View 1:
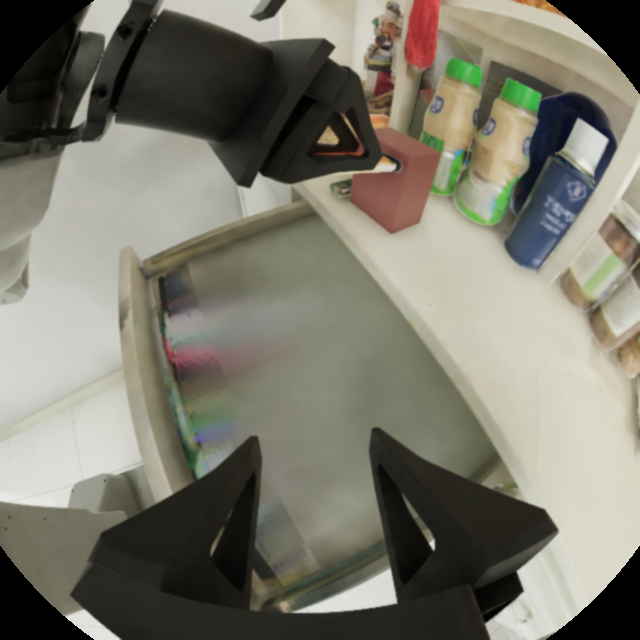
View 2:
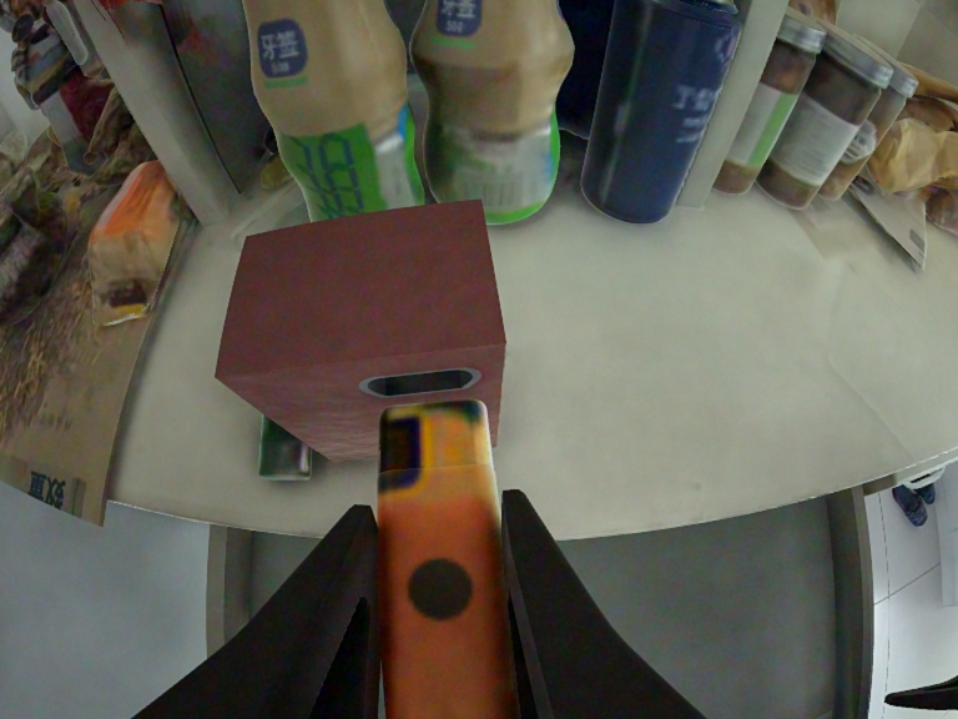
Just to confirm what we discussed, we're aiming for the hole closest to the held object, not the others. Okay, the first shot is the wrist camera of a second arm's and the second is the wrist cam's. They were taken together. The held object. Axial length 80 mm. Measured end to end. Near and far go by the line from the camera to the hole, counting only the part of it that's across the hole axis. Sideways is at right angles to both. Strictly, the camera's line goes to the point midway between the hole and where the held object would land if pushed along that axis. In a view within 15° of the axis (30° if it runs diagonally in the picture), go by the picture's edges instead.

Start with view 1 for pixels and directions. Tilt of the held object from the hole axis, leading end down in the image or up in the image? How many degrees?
Down, 8 degrees
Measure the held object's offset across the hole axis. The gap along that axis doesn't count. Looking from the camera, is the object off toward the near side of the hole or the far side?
Near side
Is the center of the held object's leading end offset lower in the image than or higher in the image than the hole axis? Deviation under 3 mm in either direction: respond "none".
none
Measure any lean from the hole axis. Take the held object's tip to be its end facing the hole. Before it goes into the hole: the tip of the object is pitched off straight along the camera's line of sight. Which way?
Away from the lens
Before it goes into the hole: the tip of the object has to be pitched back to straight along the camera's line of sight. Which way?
Toward the lens
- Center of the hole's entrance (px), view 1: (390, 162)
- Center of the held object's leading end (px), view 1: (386, 162)
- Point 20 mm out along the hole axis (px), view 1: (372, 165)
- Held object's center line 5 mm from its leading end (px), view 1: (381, 162)
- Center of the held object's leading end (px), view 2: (432, 411)
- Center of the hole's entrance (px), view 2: (420, 383)
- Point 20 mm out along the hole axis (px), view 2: (426, 473)
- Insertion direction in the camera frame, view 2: [-0.11, -0.89, 0.44]
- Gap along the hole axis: 7.4 mm
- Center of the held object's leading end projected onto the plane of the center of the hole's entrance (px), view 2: (430, 378)
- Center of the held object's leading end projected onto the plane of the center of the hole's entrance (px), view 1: (392, 161)
